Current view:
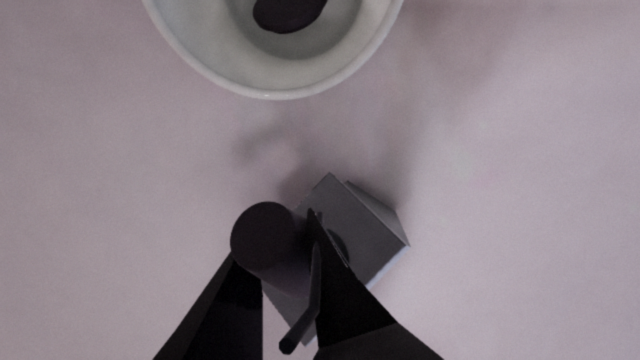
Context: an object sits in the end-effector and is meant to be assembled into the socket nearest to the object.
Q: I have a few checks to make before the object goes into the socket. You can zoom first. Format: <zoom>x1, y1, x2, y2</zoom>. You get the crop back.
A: <zoom>210, 160, 410, 360</zoom>
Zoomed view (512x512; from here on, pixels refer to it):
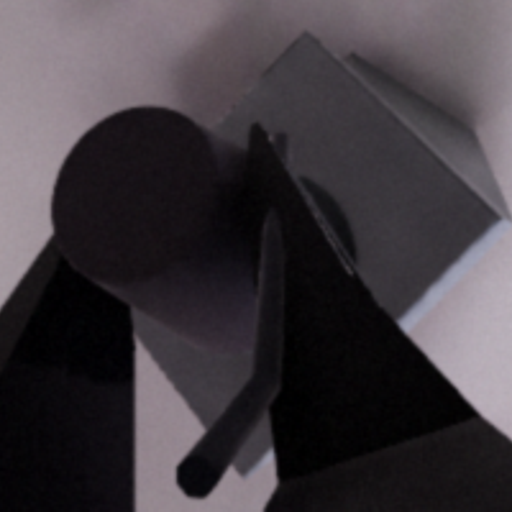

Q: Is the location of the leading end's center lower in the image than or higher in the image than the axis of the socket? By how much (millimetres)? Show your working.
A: Leading end at [233, 252], socket at [268, 260]
Gap along the axis ≈ 28.0 mm
Pushed straight in, it lands at [289, 250]
Its miss has a component of 9.0 px up in the image
Scale that way ≈ 5.56 px/mm
Offset = 9.0 / 5.56 = 1.6 mm
So: 1.6 mm higher

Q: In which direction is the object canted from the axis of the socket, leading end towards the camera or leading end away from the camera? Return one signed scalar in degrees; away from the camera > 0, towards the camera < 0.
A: 2

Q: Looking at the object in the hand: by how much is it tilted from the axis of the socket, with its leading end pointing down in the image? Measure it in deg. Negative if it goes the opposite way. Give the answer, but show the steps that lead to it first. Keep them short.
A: Leading end at [233, 252]
30 mm back along its center line: [148, 201]
If it were straight, that would be at [139, 254]
The difference has a component of 53.4 px up in the image
At about 8.47 px/mm, that's 53.4 / 8.47 = 6.3 mm
Its rear end leans asin(6.3 / 30) = 12° that way, so its leading end points down in the image
So: 12

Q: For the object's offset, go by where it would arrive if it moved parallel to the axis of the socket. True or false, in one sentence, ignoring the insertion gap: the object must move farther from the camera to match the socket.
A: True, it must move farther from the camera.

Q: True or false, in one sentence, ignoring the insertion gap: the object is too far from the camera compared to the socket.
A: False, it is not too far from the camera.
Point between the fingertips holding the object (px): [189, 188]
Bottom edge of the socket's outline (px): [271, 356]
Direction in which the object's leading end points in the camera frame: [0.29, 0.42, 0.86]
